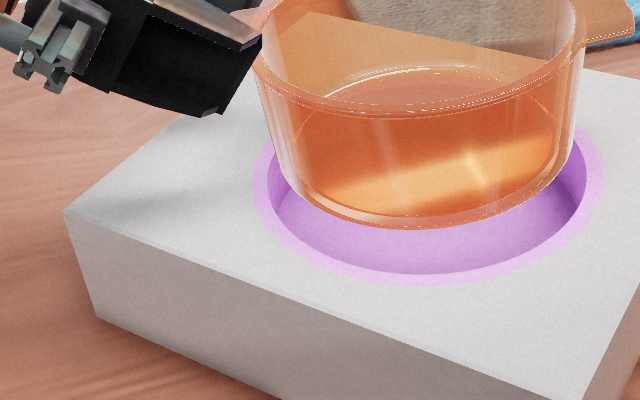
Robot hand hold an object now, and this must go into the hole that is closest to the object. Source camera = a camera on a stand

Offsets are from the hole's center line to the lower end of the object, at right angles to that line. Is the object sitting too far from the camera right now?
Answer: Yes
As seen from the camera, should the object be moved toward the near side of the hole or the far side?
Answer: near
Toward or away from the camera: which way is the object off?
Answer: Away from the camera
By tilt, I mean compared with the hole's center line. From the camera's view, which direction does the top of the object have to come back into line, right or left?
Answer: Right
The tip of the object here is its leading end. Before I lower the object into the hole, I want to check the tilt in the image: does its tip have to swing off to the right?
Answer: No
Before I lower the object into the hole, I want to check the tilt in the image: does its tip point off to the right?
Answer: Yes
